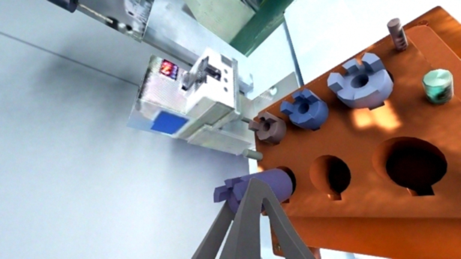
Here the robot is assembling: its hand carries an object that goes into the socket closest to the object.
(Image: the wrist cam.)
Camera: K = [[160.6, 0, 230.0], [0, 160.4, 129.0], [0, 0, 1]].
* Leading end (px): (277, 183)
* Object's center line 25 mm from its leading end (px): (261, 189)
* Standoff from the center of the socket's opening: 7.0 mm
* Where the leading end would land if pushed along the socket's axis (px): (282, 184)
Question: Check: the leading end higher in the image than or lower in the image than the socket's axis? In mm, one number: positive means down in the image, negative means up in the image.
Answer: 0.6
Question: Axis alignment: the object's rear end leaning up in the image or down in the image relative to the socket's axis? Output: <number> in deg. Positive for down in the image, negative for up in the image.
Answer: 14
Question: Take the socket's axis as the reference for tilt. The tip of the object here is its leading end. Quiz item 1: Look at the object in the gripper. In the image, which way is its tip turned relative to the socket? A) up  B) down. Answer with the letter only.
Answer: A
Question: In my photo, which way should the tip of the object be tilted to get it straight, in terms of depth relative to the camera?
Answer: Toward the camera
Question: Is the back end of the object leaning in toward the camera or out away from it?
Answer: toward
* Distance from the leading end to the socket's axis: 0.6 mm
